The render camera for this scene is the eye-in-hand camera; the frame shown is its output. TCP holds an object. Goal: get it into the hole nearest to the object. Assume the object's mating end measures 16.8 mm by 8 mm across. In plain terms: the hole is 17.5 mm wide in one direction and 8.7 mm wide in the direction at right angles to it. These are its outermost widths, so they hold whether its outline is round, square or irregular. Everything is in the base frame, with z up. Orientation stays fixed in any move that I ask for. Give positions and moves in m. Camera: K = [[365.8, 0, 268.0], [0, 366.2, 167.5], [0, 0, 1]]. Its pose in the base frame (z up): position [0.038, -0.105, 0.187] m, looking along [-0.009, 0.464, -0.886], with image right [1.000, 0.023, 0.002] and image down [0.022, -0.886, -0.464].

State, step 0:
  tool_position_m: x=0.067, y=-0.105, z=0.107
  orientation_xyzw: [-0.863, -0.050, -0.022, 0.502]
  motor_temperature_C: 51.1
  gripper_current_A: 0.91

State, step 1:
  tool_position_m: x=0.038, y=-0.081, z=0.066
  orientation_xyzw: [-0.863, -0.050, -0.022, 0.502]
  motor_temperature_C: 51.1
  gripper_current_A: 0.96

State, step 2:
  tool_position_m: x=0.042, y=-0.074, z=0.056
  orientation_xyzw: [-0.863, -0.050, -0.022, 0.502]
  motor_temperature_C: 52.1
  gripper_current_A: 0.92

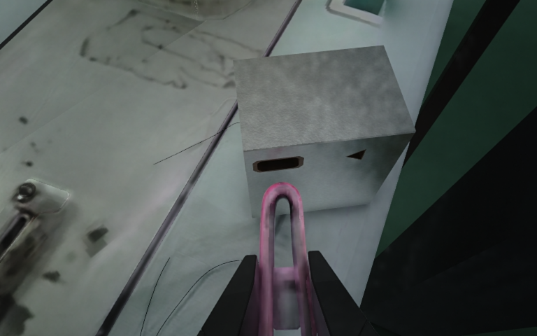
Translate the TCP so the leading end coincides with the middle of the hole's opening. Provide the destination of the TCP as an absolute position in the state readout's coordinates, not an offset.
x=0.041, y=-0.065, z=0.058

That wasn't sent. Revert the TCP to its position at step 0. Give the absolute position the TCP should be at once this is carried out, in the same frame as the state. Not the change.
x=0.067, y=-0.105, z=0.107

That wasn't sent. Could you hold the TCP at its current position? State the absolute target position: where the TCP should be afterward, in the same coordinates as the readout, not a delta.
x=0.042, y=-0.074, z=0.056
